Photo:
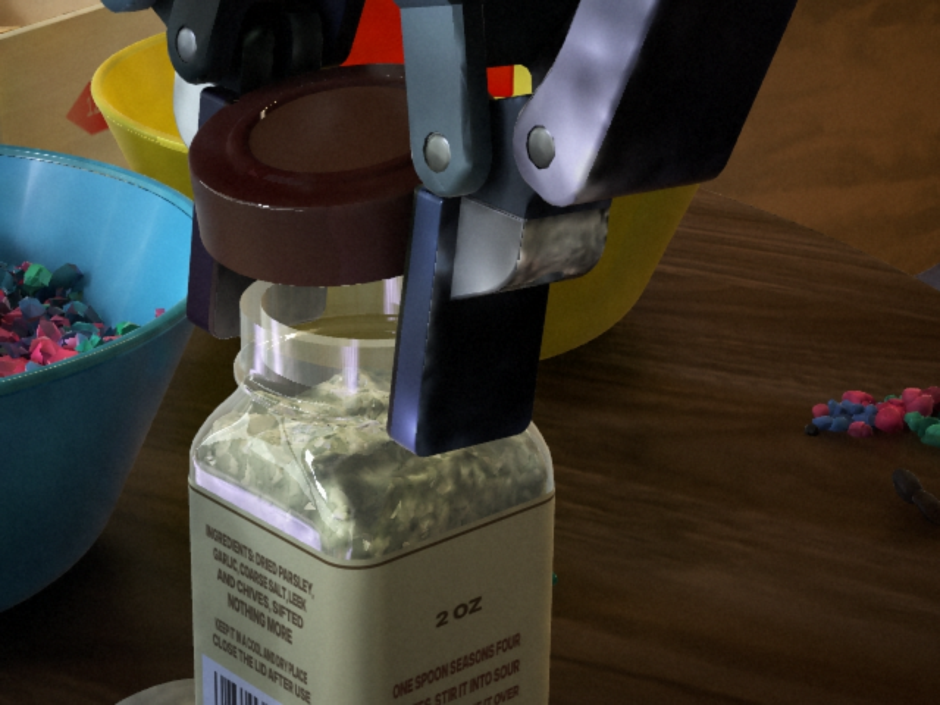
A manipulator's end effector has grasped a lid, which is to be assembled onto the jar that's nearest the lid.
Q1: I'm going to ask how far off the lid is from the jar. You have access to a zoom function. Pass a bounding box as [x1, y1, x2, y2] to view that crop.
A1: [90, 0, 660, 570]
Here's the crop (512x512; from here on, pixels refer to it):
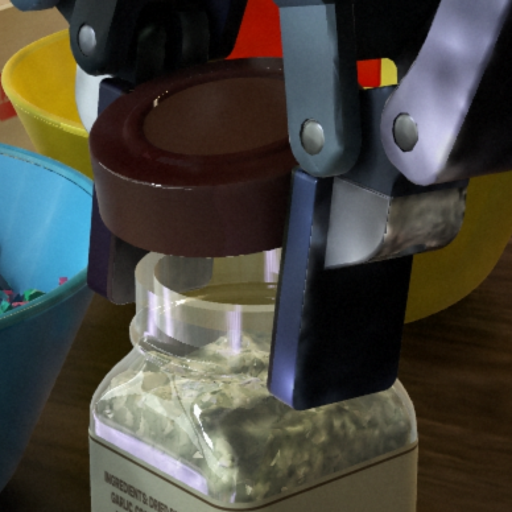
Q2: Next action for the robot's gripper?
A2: Swing the lid's back end 8° to the right and 10° further from the camera, pivoting on its bottom. Move the lid 2 mm to the right. Then slide it straight on.
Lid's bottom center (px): (239, 186)
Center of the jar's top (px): (253, 269)
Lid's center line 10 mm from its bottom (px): (230, 130)
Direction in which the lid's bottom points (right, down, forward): [0.12, 0.84, 0.52]
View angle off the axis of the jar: 70°
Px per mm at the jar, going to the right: 6.2
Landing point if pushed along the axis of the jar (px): (240, 269)
